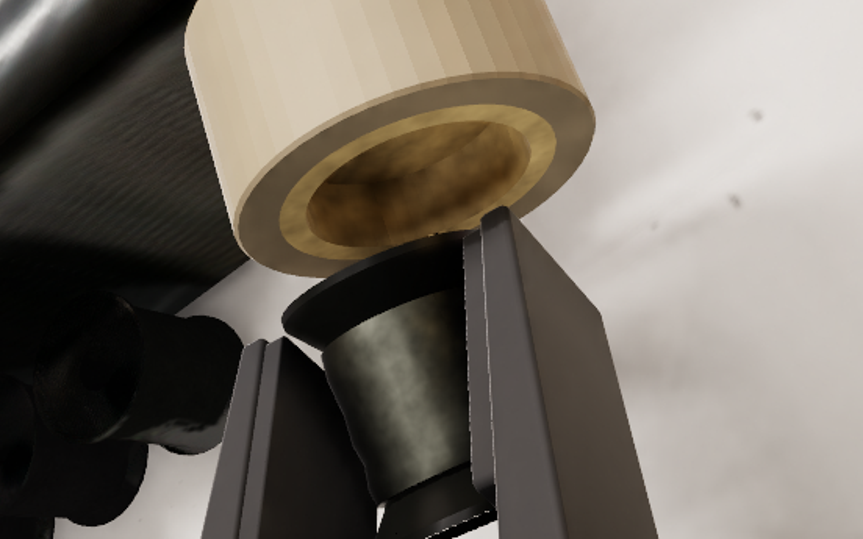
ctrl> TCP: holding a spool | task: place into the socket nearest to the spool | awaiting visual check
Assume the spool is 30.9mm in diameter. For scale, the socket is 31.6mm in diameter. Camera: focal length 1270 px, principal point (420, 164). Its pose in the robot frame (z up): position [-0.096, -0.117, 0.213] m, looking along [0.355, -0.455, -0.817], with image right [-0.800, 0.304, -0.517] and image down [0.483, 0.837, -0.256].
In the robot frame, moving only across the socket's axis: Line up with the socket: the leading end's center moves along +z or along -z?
+z
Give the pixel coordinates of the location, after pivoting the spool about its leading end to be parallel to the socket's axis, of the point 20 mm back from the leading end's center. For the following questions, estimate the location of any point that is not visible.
(433, 416)
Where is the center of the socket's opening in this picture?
(419, 188)
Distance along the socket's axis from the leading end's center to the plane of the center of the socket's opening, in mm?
7.8 mm
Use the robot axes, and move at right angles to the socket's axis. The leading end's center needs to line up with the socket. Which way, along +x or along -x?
-x
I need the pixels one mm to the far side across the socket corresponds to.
3.3
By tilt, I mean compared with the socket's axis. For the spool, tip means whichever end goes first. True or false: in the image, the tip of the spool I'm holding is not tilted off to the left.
False
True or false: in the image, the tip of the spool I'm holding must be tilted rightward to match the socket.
True
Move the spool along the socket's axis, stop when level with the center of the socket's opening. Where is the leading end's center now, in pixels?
(371, 232)
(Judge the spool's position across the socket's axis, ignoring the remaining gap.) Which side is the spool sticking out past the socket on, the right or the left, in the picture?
left
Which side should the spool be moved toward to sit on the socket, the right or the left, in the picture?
right
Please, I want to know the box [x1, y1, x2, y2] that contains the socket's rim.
[305, 121, 531, 247]
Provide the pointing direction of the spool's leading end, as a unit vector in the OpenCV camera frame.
[-0.37, -0.87, 0.31]
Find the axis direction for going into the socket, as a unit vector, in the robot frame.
[0.00, -1.00, 0.00]
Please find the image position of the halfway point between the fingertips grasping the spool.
(419, 334)
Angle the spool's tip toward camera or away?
away
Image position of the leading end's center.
(387, 281)
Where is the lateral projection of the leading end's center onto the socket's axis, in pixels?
(437, 238)
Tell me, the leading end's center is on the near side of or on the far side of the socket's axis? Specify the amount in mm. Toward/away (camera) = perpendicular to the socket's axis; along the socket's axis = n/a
8.3 mm to the far side
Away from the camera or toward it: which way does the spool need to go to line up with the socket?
toward
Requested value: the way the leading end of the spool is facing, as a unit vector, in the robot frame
[-0.01, -0.99, 0.16]
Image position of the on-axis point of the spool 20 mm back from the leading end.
(443, 418)
